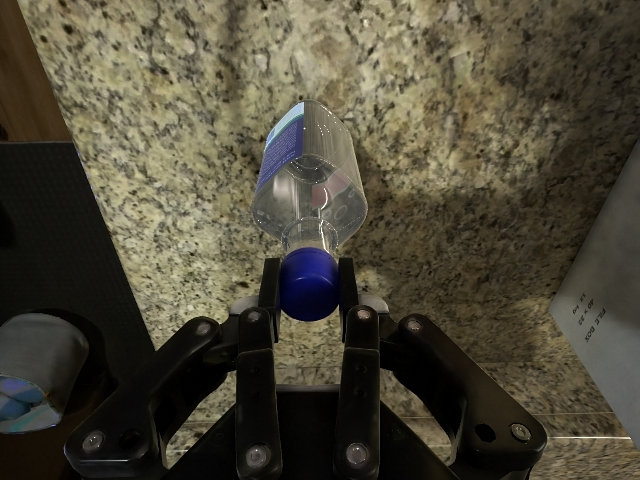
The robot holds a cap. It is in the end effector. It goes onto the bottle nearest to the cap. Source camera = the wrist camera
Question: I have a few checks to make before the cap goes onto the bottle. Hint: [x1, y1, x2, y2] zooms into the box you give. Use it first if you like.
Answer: [260, 210, 370, 320]
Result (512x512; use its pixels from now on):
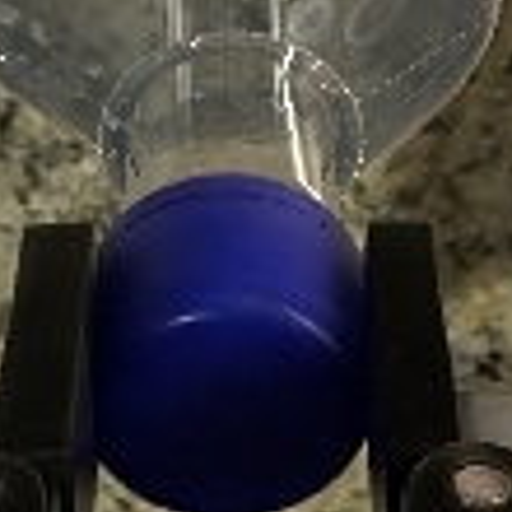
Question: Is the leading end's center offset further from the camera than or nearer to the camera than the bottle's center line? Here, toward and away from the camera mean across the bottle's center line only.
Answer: nearer
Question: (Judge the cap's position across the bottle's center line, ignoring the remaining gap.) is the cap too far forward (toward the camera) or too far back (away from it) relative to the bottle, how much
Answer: too far forward, 1.9 mm
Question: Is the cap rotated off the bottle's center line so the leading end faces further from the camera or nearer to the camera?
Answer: further
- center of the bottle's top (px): (231, 252)
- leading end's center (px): (227, 290)
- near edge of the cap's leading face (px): (227, 172)
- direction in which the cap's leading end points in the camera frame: [-0.02, -0.52, 0.85]
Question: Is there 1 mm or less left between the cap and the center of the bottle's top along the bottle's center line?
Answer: no
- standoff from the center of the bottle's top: 8.9 mm
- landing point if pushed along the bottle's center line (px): (227, 239)
